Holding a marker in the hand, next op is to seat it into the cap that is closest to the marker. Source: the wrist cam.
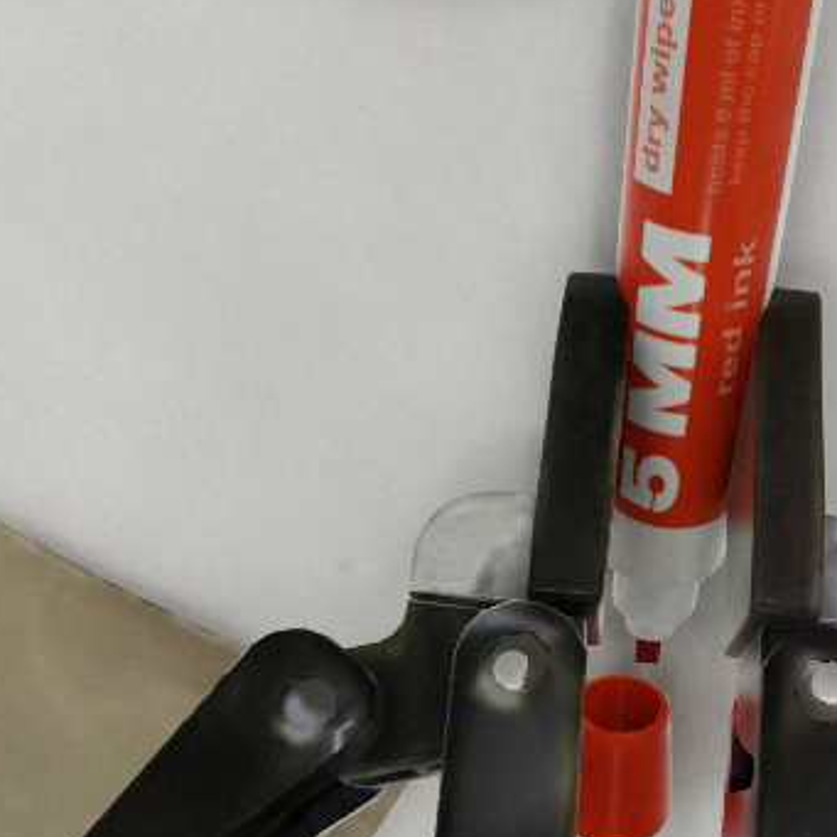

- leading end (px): [646, 655]
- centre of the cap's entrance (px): [620, 705]
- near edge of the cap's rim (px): [618, 732]
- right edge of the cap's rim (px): [661, 708]
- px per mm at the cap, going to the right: 6.7
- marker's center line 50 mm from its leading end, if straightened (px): [674, 330]
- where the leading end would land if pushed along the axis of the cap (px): [641, 722]
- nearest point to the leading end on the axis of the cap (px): [625, 637]
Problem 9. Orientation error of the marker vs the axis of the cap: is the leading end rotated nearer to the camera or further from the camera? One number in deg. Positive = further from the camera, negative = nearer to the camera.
8
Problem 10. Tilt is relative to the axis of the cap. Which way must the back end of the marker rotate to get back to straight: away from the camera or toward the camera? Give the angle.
Away from the camera, 8°
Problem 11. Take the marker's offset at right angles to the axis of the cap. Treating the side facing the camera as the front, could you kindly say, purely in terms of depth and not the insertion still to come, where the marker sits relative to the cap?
In front of it
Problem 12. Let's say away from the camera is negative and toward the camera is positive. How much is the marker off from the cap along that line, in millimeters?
+3.5 mm
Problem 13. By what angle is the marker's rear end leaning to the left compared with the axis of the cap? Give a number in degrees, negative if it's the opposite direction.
-2
